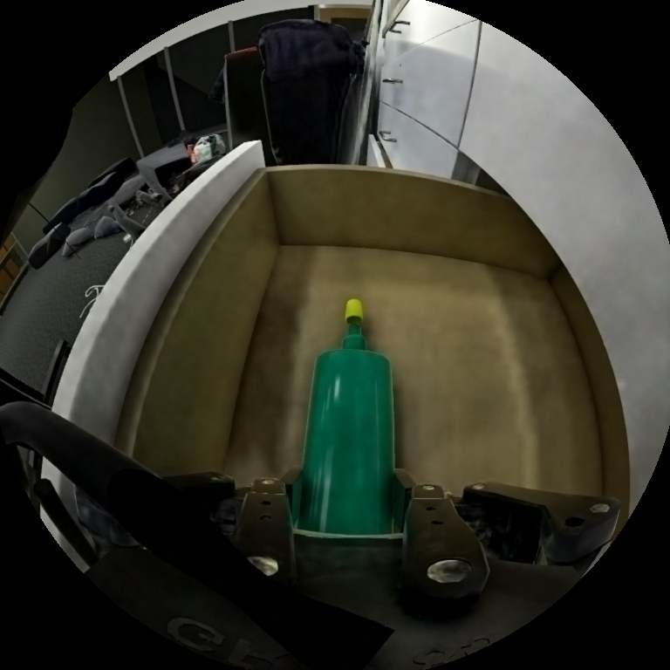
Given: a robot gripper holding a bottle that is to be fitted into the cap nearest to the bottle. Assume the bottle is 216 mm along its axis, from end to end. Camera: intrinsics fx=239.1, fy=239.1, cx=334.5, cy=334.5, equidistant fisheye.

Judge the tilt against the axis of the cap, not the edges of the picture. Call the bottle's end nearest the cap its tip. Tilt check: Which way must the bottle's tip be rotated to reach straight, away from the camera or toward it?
The tip must be rotated 7° toward the camera.

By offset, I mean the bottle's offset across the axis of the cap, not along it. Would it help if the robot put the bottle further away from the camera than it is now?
No
